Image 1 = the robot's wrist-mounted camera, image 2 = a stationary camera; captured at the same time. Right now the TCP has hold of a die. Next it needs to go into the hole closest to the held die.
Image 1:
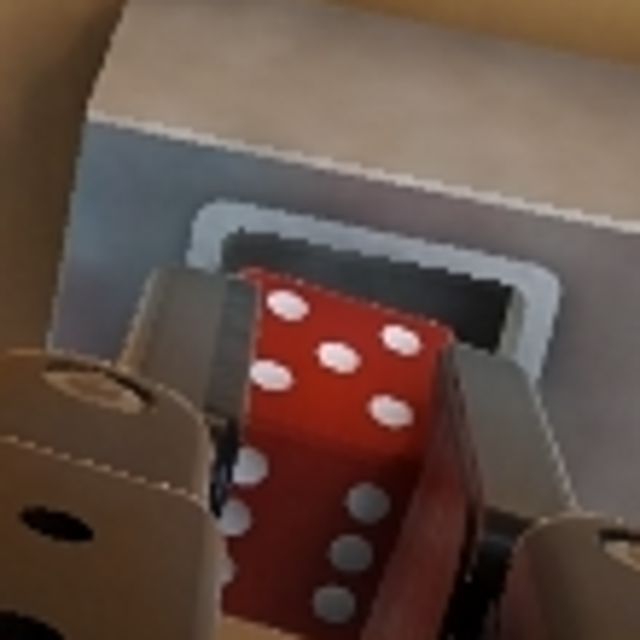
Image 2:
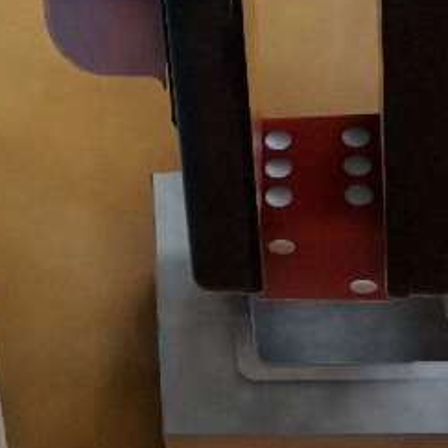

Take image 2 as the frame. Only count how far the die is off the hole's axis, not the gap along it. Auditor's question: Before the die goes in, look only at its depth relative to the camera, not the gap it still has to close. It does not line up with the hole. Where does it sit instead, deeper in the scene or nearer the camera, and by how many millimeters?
Deeper in the scene, 2.0 mm
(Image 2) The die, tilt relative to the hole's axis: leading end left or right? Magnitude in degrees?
right, 2 deg
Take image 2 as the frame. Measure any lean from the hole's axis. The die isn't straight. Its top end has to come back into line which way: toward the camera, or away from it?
toward
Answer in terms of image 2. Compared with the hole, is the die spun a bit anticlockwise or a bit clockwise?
clockwise
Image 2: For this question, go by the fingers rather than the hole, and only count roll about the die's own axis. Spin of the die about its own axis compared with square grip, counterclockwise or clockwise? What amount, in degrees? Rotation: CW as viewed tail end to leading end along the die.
counterclockwise, 1 deg
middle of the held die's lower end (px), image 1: [319, 384]
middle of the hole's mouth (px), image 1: [348, 383]
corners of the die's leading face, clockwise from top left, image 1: [239, 255], [461, 323], [397, 509], [182, 443]
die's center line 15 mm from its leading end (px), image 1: [290, 531]
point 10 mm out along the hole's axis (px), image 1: [335, 484]
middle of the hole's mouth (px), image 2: [346, 278]
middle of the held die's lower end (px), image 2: [324, 247]
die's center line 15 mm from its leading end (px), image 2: [317, 168]
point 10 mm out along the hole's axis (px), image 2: [347, 233]
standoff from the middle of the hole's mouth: 3.5 mm
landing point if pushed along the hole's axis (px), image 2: [324, 263]
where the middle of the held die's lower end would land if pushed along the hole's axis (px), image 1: [324, 351]
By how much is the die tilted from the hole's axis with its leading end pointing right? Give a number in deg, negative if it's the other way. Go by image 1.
+1
